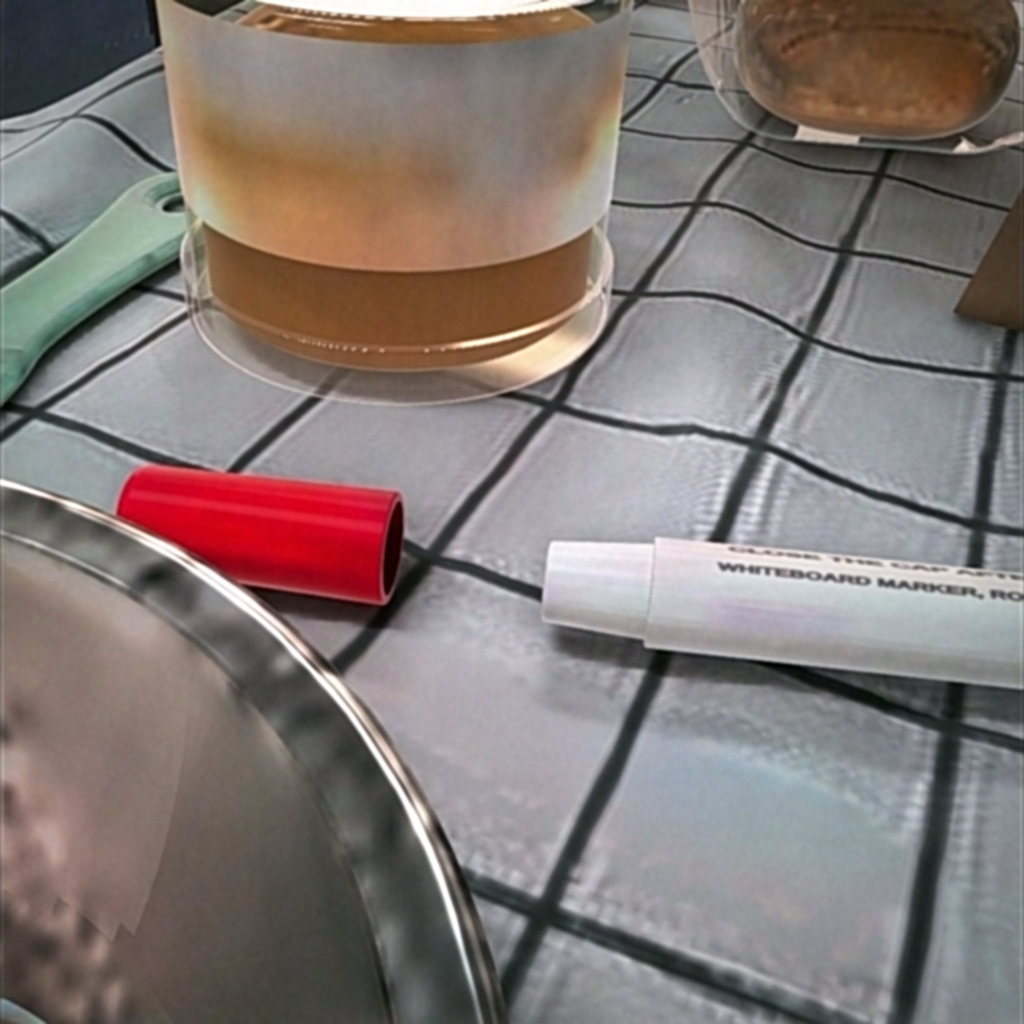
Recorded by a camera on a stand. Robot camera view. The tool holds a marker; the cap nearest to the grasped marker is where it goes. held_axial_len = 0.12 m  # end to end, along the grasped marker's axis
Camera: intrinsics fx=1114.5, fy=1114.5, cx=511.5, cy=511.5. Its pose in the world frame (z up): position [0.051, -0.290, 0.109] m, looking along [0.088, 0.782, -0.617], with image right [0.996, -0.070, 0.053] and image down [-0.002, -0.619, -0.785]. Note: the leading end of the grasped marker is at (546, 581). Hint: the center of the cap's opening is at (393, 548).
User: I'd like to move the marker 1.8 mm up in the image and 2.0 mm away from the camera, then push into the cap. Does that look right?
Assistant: Not yet. Tilt the marker's back end 2.2 degrees away from the camera, pivoting on its leading end. Then make that move, and guide it straight in.
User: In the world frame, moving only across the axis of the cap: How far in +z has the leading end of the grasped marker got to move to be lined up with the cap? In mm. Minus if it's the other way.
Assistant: 0.0
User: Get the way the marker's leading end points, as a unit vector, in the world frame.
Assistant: [-0.98, 0.21, -0.04]
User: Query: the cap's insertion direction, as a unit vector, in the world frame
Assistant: [-0.98, 0.20, 0.00]
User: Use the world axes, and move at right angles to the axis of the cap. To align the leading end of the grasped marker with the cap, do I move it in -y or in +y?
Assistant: +y
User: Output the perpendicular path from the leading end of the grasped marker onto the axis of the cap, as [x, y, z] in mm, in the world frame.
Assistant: [0.6, 2.7, 0.0]
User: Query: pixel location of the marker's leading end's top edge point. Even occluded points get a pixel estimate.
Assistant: (550, 540)
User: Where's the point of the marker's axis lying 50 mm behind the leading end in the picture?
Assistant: (923, 620)
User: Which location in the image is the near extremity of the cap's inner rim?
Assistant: (384, 546)
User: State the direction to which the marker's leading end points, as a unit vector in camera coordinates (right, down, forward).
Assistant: [-0.99, -0.10, 0.11]
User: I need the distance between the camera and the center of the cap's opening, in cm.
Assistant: 15.7 cm
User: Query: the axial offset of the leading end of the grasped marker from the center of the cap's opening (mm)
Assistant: 21.9 mm
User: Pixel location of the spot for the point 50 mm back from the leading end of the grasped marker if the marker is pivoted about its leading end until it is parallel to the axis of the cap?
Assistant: (918, 629)
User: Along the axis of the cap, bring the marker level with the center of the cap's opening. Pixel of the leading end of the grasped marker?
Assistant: (388, 560)
